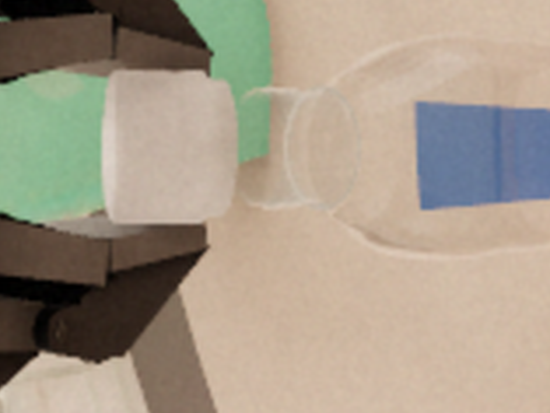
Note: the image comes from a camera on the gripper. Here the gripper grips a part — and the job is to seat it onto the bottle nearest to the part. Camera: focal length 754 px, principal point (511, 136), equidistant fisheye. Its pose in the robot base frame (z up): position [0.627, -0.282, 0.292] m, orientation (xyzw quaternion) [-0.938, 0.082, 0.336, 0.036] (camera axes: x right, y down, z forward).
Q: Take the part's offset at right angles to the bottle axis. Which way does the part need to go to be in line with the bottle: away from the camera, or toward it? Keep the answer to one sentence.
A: It needs to go toward the camera.

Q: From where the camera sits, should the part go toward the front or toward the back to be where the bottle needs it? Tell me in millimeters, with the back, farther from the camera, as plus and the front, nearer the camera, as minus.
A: -2.7 mm

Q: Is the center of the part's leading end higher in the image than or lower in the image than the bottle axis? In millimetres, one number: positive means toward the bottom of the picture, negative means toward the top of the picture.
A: 0.0

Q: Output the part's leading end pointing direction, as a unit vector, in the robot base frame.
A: [0.24, -0.05, -0.97]

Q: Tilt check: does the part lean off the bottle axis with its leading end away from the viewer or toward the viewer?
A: toward

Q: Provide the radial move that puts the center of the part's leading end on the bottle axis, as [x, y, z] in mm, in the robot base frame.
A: [2.6, -0.5, 0.0]

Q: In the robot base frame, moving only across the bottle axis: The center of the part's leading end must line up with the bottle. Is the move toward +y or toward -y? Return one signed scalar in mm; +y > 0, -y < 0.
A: -0.5

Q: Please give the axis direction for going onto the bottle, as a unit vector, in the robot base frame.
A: [0.00, 0.00, -1.00]

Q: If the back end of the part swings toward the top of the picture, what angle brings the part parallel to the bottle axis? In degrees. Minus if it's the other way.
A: -1

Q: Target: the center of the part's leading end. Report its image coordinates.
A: (220, 147)

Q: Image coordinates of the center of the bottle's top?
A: (261, 147)

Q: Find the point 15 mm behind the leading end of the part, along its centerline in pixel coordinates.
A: (152, 146)

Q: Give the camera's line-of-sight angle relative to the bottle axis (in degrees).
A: 58

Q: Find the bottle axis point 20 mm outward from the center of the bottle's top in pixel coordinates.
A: (179, 147)

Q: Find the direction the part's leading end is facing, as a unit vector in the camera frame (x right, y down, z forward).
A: [0.81, 0.02, 0.59]

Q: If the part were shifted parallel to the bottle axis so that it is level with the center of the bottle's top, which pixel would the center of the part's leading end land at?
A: (254, 147)

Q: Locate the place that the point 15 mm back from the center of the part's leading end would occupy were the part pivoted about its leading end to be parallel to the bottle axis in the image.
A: (157, 147)
